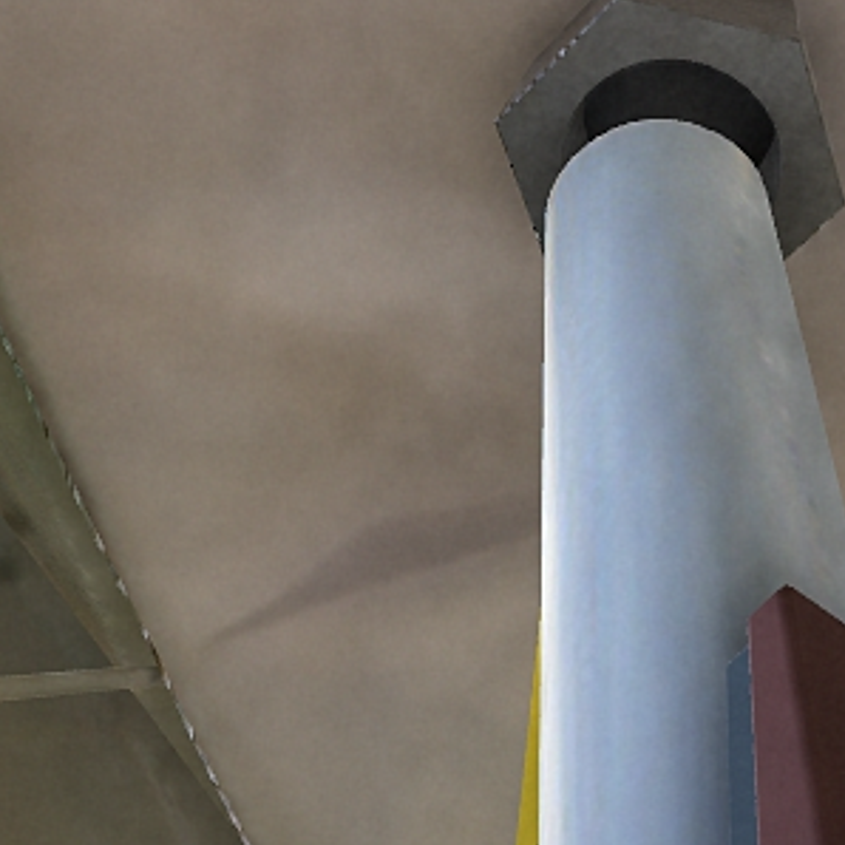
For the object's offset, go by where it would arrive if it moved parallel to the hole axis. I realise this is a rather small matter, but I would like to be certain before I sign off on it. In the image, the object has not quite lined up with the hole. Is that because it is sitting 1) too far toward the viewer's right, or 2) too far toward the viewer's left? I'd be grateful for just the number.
2
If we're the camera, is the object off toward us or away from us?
away from us
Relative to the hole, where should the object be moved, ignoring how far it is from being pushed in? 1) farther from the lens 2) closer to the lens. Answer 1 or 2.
2
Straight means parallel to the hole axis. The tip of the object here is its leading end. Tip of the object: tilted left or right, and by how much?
Left by 9°
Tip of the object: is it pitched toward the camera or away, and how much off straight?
Toward, 5°
